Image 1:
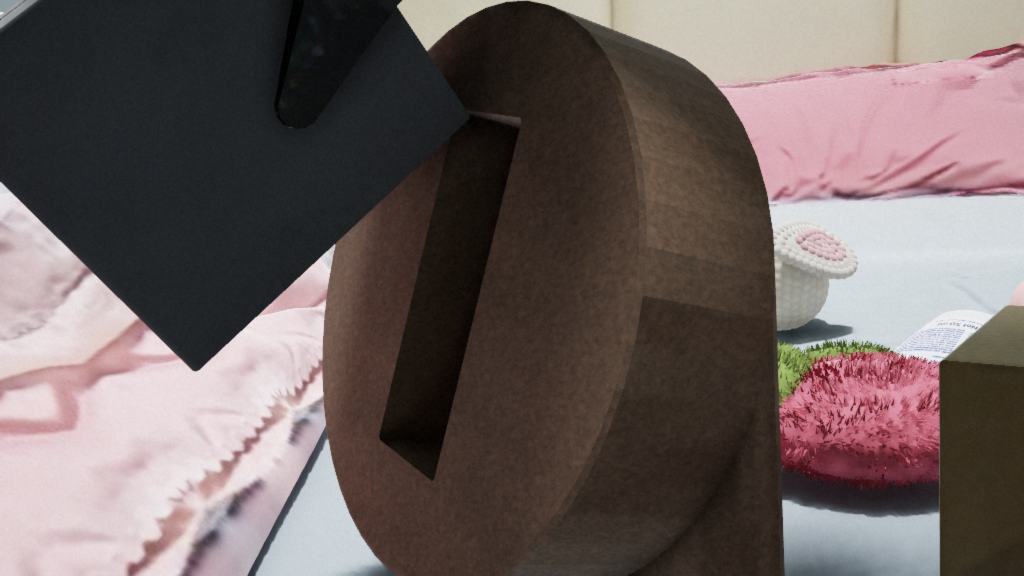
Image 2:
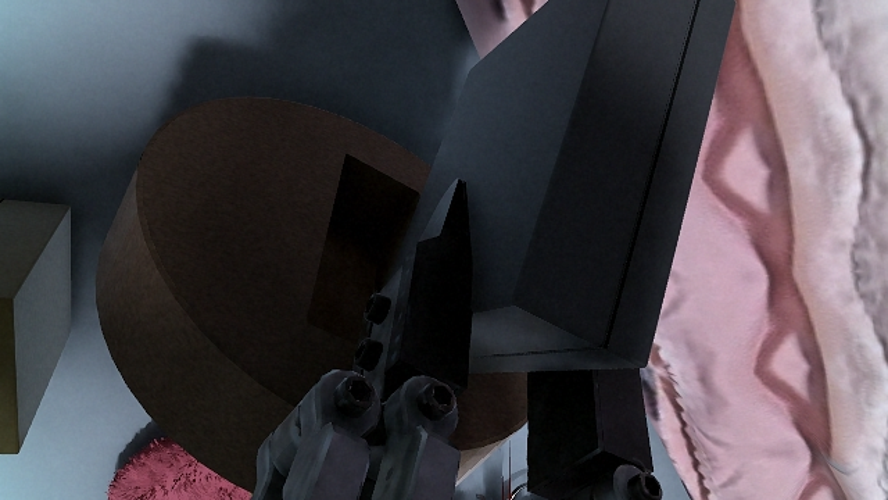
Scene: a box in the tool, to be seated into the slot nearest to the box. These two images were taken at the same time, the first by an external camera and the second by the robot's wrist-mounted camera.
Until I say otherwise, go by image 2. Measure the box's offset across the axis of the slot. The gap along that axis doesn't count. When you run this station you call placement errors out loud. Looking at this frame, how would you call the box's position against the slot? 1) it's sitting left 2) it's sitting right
2

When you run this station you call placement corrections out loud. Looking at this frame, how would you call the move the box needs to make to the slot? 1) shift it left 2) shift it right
1

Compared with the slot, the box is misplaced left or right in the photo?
Right

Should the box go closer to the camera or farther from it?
Farther

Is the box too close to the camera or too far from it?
Too close

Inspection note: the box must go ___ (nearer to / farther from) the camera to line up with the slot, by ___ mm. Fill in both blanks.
Farther from, 1.6 mm

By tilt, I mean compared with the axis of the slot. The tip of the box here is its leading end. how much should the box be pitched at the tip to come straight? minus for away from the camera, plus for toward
+35°
